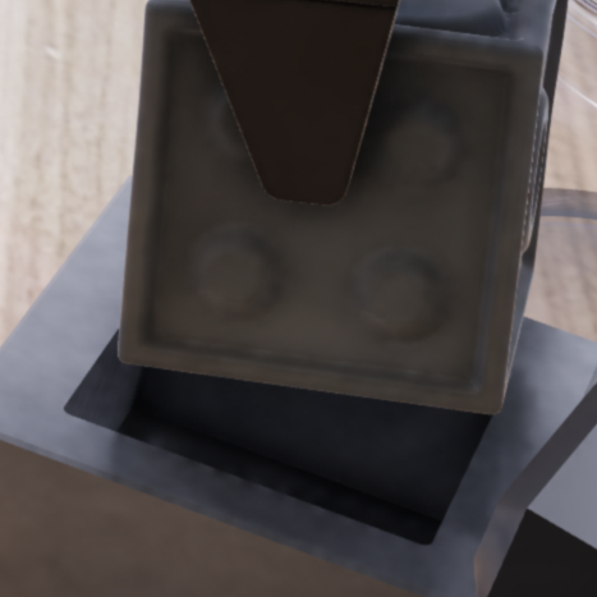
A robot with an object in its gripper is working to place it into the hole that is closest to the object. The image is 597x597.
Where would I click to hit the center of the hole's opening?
[296, 389]
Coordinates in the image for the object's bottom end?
[332, 321]
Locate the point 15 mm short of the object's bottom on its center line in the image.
[342, 226]
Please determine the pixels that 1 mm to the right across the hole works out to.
6.7
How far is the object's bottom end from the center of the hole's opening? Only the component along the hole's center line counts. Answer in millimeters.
12.1 mm
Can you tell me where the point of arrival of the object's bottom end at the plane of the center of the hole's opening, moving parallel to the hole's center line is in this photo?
[312, 389]
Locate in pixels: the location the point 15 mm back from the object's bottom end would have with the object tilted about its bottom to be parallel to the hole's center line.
[357, 235]
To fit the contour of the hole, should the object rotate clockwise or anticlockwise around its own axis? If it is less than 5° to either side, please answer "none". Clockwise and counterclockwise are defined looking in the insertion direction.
Clockwise
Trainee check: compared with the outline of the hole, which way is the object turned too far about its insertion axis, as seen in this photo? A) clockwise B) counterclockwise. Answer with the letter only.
B
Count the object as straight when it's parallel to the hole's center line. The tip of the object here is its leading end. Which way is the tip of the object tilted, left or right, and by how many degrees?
Right, 10 degrees
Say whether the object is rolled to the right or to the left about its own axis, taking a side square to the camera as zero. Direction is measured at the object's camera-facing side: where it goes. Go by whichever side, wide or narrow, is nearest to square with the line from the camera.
Left
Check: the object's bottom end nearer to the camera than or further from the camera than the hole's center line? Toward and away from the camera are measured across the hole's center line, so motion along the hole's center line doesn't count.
Further
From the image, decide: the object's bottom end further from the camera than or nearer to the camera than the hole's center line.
Further
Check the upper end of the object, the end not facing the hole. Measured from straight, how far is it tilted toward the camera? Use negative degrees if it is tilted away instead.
-7°
